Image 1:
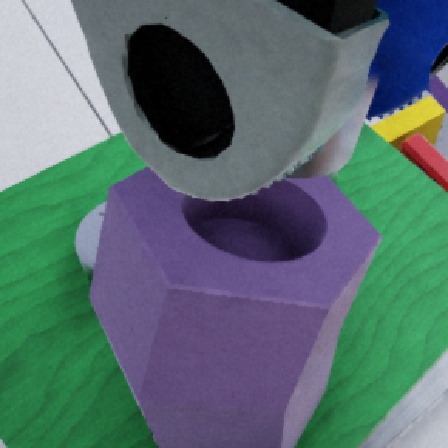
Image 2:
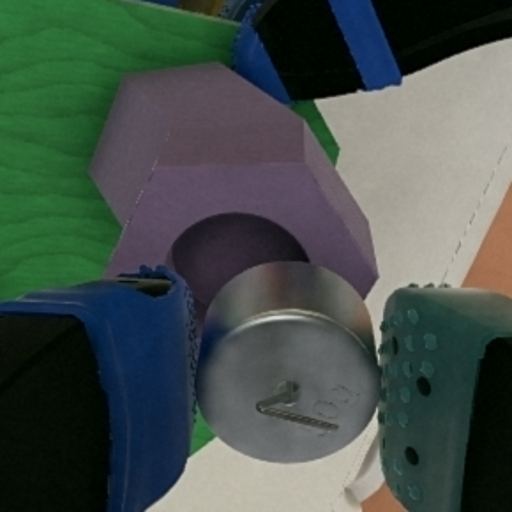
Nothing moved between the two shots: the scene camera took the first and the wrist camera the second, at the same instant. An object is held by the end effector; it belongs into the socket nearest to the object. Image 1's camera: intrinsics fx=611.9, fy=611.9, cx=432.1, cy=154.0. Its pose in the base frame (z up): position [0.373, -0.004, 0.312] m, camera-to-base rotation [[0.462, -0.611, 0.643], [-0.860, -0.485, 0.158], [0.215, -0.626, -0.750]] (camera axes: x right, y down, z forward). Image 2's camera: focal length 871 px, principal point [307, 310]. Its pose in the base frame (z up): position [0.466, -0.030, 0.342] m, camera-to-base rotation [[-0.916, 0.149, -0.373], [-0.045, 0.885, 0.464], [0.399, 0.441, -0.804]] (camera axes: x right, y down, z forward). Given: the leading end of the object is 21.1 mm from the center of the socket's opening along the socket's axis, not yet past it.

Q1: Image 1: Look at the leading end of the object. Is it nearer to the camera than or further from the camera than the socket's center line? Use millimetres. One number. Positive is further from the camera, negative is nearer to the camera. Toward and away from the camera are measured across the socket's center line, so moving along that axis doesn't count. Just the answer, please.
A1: -8.7
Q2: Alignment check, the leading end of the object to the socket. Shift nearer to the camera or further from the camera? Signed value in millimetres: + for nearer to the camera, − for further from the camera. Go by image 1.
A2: -8.7
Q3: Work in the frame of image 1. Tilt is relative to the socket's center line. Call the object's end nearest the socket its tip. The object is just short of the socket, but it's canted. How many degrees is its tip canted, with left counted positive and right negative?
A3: -2°
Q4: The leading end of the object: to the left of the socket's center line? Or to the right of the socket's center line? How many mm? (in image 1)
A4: 1.7 mm left
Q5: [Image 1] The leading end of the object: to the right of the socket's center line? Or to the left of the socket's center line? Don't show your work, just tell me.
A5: left
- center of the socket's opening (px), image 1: [257, 211]
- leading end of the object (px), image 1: [271, 132]
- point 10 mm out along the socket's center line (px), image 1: [272, 165]
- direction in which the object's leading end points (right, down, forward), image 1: [-0.35, 0.82, 0.44]
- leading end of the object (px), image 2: [288, 334]
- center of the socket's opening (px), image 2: [238, 283]
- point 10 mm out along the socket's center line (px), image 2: [234, 311]
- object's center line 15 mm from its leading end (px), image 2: [287, 393]
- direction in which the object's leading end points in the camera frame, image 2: [-0.02, -0.49, 0.87]
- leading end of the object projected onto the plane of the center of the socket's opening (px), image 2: [289, 273]
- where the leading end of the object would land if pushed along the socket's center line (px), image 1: [237, 239]
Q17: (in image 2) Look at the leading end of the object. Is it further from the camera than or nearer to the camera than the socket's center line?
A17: nearer
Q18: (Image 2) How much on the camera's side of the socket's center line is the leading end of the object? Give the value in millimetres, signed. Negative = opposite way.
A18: 2.7
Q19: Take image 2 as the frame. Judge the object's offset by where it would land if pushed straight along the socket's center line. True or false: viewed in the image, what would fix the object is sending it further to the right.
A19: False
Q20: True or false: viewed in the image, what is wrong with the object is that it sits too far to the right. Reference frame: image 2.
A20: True
